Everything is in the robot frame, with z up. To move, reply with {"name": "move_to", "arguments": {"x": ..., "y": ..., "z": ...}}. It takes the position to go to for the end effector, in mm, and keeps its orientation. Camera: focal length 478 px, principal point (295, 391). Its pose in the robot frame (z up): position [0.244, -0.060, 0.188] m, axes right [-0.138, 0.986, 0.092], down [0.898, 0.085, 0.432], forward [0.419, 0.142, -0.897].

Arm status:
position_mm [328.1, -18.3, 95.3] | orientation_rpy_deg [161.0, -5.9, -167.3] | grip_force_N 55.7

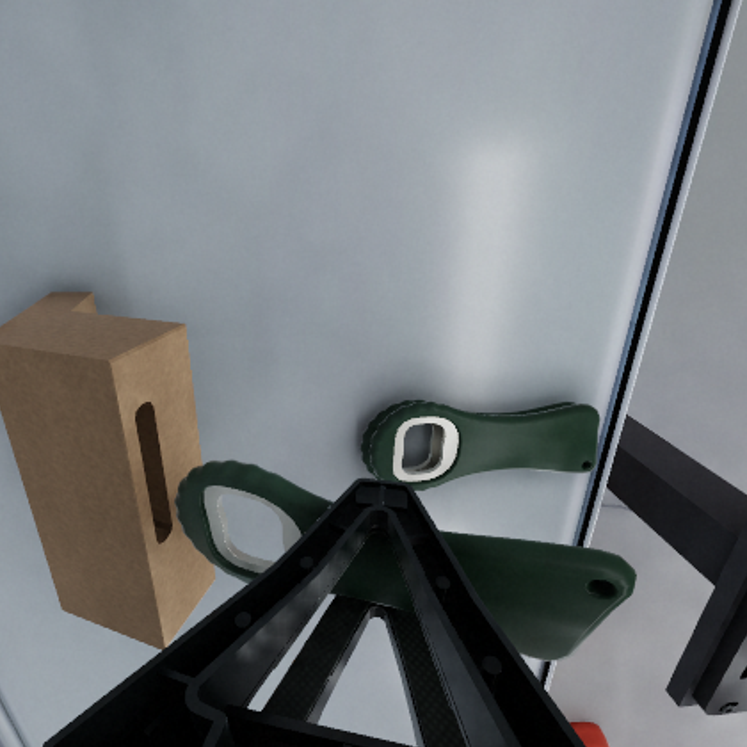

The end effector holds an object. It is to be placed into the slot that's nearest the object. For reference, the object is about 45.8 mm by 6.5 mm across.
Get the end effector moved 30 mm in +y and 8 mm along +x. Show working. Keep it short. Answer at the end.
Now at [328.1, -18.3, 95.3]
Move by [8.0, 30.0, 0.0]
x: 328.1 + 8.0 = 336.1
y: -18.3 + 30.0 = 11.7
z: 95.3 + 0.0 = 95.3
Answer: {"name": "move_to", "arguments": {"x": 336.1, "y": 11.7, "z": 95.3}}

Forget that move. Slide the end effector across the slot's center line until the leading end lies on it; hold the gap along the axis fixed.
{"name": "move_to", "arguments": {"x": 318.8, "y": -19.1, "z": 93.9}}
